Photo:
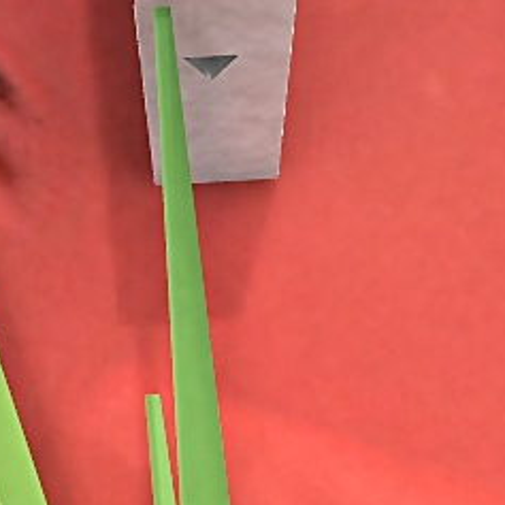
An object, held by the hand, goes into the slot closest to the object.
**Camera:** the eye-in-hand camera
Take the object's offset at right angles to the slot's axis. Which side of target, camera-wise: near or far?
Near.

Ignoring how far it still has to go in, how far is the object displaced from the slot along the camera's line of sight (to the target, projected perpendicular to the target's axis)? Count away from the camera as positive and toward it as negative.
-7.8 mm

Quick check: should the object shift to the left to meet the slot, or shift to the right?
It should shift to the right.

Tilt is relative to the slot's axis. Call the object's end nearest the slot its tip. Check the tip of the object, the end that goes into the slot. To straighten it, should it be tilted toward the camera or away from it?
Toward the camera
